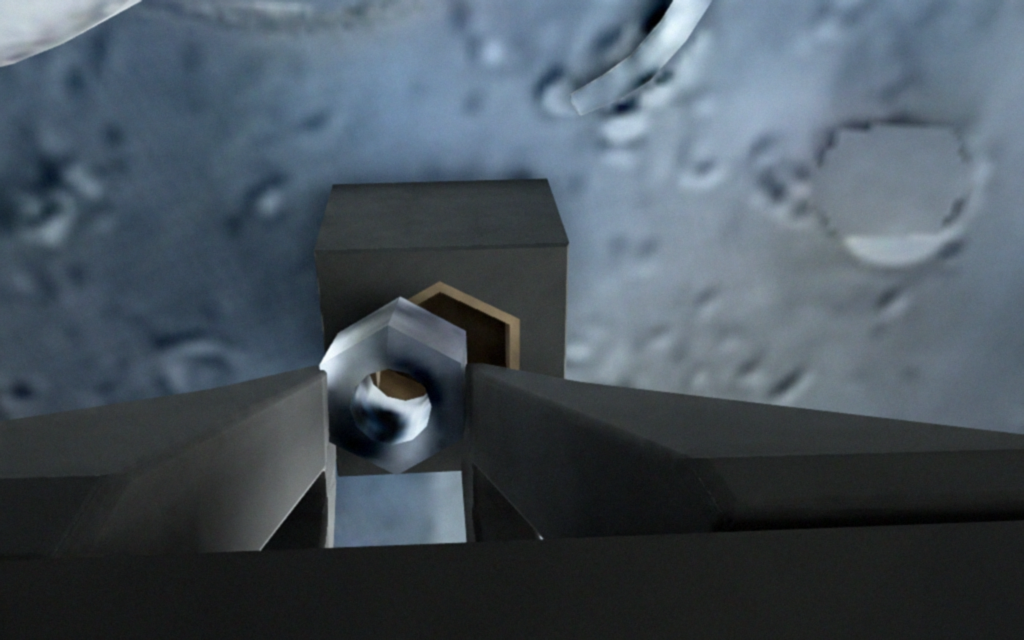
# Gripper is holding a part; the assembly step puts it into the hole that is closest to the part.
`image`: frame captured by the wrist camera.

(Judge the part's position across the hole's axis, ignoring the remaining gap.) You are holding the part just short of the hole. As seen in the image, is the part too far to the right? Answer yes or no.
No

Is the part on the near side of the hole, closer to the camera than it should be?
Yes

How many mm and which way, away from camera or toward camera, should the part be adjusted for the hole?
0.9 mm away from the camera.

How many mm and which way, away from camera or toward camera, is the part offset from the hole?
0.9 mm toward the camera.

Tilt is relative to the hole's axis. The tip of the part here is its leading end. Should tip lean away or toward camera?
toward

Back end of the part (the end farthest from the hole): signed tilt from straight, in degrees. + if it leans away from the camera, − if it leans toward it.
-10°

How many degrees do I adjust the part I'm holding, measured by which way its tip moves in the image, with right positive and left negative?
-5°

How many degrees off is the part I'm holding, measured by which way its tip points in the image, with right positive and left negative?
5°
